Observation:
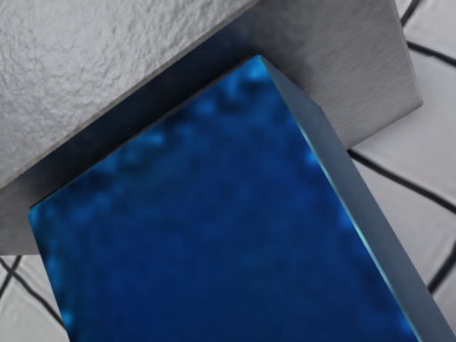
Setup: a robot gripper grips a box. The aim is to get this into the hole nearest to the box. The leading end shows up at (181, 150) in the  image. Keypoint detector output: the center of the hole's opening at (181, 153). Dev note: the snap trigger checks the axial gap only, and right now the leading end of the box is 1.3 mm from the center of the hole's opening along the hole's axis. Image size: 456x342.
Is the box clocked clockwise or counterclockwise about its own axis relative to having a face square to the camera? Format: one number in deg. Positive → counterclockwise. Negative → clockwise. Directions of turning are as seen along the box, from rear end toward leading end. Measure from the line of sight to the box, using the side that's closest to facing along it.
+22
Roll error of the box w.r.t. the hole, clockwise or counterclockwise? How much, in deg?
1 deg clockwise
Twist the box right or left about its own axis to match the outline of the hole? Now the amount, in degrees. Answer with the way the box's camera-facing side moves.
1 deg left
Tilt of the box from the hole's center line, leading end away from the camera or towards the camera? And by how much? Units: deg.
0 deg
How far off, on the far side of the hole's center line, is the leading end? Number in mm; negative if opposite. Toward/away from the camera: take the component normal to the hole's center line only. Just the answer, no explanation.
-4
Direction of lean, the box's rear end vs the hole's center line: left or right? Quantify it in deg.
1 deg right
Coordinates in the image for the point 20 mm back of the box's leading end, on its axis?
(221, 237)
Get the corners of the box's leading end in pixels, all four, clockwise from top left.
(23, 209), (261, 44), (315, 100), (130, 217)
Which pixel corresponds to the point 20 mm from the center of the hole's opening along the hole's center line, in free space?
(218, 236)
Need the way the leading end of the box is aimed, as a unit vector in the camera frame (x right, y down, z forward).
[-0.42, -0.85, 0.31]
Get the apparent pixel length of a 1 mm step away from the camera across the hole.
1.8
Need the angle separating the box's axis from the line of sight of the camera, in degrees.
68
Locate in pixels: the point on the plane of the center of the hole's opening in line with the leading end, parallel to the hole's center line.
(178, 145)
